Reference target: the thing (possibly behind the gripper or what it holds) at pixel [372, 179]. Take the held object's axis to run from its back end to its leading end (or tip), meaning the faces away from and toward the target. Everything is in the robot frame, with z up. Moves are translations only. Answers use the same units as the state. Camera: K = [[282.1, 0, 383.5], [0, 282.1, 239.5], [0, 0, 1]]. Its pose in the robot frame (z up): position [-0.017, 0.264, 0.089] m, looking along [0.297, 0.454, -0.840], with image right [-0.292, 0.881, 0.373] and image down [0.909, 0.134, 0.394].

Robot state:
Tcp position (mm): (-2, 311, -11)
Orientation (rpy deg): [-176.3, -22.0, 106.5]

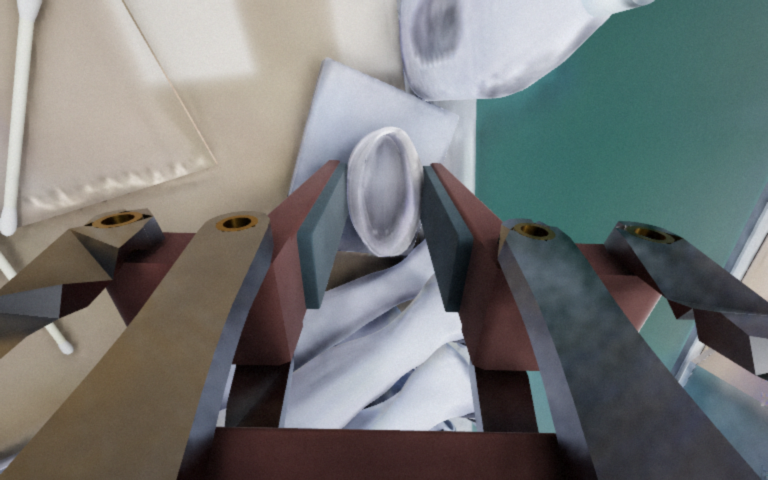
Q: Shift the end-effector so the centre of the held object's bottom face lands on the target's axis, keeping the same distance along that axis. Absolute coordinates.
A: (-4, 308, -11)
